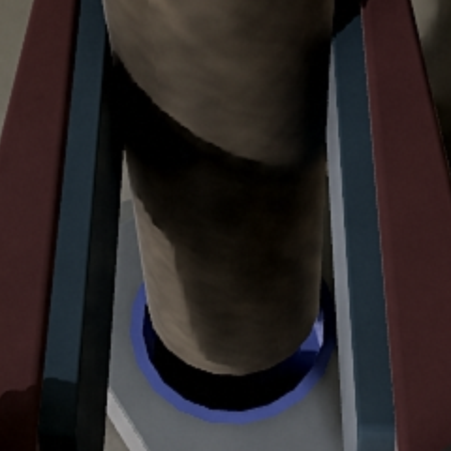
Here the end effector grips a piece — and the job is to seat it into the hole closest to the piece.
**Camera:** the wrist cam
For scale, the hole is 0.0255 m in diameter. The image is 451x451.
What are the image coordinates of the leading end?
(233, 302)
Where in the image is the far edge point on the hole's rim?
(224, 240)
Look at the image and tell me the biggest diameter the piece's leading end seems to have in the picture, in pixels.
166 px
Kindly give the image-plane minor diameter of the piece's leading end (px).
147 px
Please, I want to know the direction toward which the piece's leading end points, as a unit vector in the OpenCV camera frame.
[0.06, 0.52, 0.85]
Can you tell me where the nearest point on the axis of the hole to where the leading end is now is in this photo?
(231, 314)
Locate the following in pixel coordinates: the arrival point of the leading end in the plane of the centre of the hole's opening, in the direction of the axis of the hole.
(234, 312)
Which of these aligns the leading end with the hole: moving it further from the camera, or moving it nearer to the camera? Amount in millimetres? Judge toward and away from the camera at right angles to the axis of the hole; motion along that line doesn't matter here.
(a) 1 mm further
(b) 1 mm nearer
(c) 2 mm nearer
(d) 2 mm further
c
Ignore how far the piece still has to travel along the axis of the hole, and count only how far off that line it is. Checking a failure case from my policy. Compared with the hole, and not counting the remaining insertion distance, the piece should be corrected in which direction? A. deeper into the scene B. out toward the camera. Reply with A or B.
B
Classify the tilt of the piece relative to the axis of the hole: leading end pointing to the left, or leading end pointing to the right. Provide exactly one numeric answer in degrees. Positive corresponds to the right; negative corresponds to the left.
-1
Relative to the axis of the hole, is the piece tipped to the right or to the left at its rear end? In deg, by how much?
right, 1 degree
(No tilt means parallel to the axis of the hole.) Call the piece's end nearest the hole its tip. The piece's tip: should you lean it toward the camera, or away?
away
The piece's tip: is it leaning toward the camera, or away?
toward
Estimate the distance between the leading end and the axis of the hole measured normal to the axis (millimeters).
2 mm
